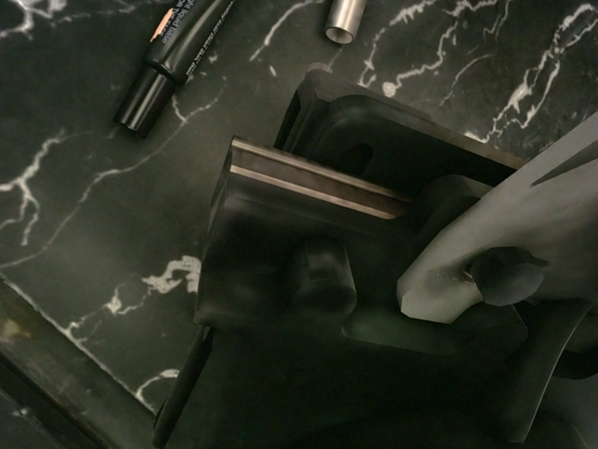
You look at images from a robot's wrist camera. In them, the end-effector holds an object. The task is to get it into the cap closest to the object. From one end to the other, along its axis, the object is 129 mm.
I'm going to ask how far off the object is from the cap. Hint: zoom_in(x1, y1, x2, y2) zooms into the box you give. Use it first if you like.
zoom_in(260, 0, 360, 100)
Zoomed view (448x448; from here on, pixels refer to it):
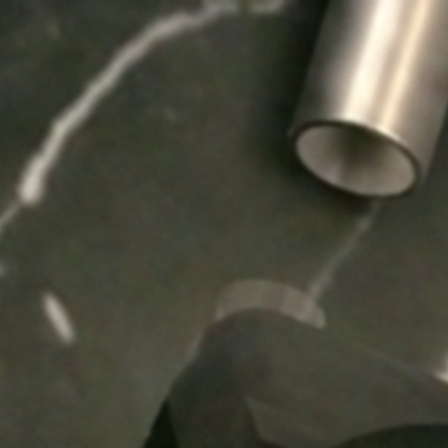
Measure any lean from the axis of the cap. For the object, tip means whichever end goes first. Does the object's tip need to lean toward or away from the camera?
It needs to lean toward the camera.
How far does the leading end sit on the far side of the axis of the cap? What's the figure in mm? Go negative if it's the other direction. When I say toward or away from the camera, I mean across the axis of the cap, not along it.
0
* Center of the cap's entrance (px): (355, 161)
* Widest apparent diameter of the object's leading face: 107 px
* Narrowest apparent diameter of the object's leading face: 54 px
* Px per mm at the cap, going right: 10.3
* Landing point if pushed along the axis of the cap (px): (321, 149)
